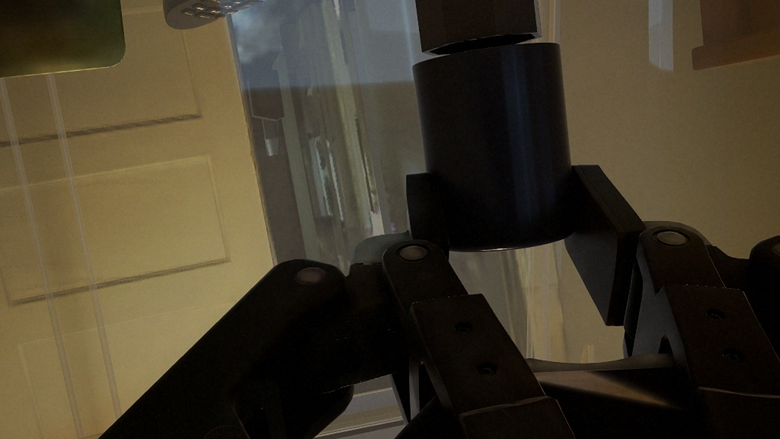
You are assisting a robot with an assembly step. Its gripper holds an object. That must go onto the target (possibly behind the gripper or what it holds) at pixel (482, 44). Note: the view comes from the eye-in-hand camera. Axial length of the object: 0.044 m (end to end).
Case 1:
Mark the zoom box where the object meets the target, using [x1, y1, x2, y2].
[290, 0, 670, 380]
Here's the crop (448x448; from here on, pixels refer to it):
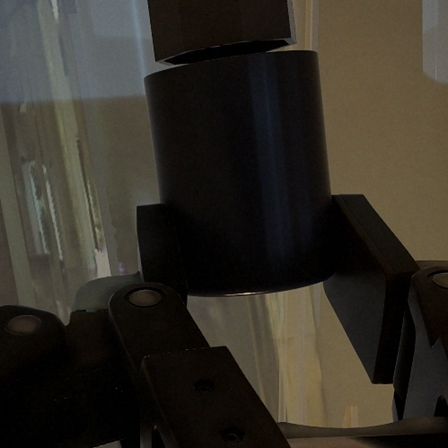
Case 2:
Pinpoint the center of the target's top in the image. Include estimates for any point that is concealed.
(226, 52)
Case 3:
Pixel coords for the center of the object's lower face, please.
(229, 66)
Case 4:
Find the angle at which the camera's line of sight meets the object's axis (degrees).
84°
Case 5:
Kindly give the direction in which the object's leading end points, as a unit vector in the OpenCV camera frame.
[-0.13, -0.99, -0.11]
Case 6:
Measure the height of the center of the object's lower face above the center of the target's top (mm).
2.9 mm
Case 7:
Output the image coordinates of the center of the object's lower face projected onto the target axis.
(228, 67)
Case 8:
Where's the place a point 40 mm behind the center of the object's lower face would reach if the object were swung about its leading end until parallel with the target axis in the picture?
(253, 263)
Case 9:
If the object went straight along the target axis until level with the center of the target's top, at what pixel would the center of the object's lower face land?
(227, 51)
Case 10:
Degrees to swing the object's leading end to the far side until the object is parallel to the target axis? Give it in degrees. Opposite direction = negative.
0
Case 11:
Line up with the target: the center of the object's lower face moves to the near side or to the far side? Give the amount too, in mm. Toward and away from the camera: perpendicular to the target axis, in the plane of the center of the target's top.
Far side, 2.0 mm
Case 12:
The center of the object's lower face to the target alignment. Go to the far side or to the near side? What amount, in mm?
Far side, 2.0 mm
